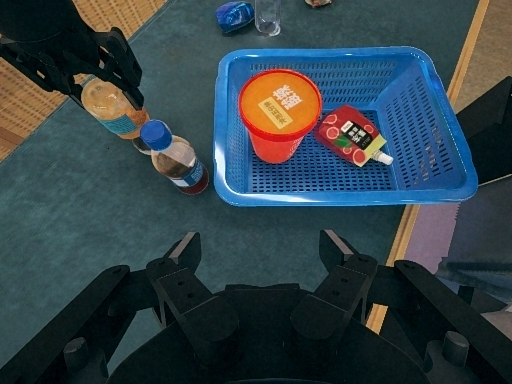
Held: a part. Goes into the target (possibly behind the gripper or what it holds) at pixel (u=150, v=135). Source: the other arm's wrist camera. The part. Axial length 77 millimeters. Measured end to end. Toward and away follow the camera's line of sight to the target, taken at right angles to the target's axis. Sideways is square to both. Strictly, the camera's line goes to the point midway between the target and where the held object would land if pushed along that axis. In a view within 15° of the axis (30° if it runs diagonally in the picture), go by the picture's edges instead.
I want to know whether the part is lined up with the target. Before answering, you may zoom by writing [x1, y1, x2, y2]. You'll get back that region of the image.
[70, 70, 200, 200]
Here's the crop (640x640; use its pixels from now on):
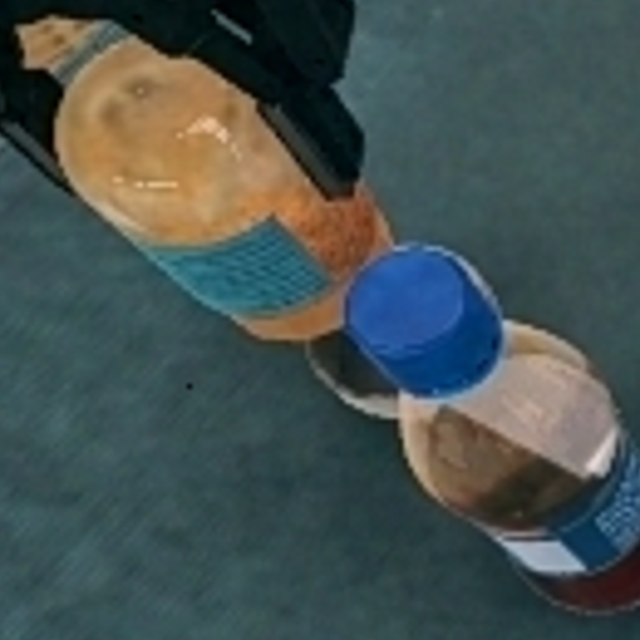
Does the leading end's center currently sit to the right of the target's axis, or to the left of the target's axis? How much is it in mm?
left, 10.6 mm
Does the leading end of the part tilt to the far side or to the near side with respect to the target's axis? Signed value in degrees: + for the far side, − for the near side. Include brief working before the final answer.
If it were straight, the part would be seen about 46° from end-on
It's seen about 47° from end-on
Its back end leans 47 - 46 = 1° to the far side, so its leading end points to the near side
So: -1
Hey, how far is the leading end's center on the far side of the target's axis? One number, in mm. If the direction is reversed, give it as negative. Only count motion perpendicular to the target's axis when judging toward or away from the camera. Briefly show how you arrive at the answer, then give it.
Leading end at (307, 265), target at (397, 321)
Gap along the axis ≈ 24.4 mm
Pushed straight in, it lands at (345, 305)
Its miss has a component of 43.2 px to the far side
Scale that way ≈ 2.2 px/mm
Offset = 43.2 / 2.2 = 19.6 mm
So: 19.6
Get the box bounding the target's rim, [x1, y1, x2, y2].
[312, 249, 482, 395]
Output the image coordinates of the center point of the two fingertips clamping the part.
(233, 184)
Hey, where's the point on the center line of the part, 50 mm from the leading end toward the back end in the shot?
(211, 163)
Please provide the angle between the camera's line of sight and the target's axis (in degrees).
42°
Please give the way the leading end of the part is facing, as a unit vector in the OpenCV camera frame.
[0.02, 0.32, 0.95]
